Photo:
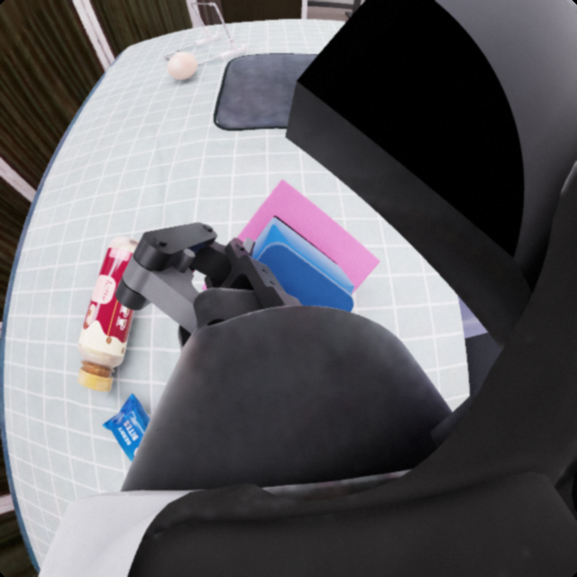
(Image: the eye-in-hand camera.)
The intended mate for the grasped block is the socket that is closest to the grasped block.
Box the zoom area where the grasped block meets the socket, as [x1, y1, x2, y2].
[190, 130, 400, 340]
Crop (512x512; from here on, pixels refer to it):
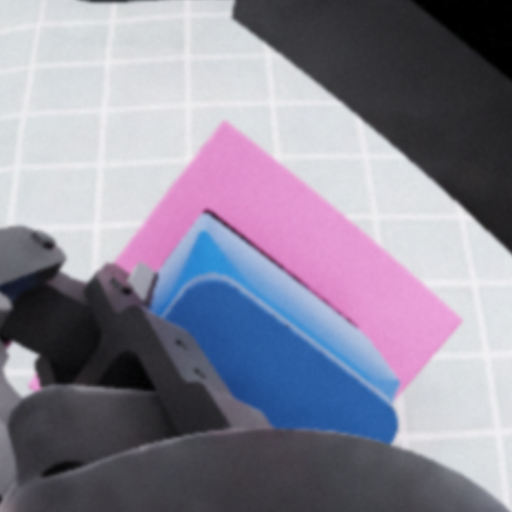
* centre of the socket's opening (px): (224, 346)
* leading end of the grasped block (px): (224, 357)
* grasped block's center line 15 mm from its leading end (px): (225, 374)
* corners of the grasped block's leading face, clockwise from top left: (203, 210), (369, 338), (242, 485), (80, 377)
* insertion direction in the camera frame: [-0.07, -0.36, 0.93]
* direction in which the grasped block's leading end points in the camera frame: [-0.04, -0.36, 0.93]
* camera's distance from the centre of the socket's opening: 22.5 cm
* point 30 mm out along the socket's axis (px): (229, 377)
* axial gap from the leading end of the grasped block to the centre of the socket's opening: 0.0231 m
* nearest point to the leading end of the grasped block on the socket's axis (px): (228, 369)

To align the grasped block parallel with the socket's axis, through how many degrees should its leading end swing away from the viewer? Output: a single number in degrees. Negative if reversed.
0

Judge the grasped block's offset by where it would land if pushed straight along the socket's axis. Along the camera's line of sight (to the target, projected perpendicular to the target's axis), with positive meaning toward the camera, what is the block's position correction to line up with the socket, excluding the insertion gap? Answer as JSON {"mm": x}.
{"mm": -4.0}

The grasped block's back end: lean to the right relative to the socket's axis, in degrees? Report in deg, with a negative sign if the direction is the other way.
-1

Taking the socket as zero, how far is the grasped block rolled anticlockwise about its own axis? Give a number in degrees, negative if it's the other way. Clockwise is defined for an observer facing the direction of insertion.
1

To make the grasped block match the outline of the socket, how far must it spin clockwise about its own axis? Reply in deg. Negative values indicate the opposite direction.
1
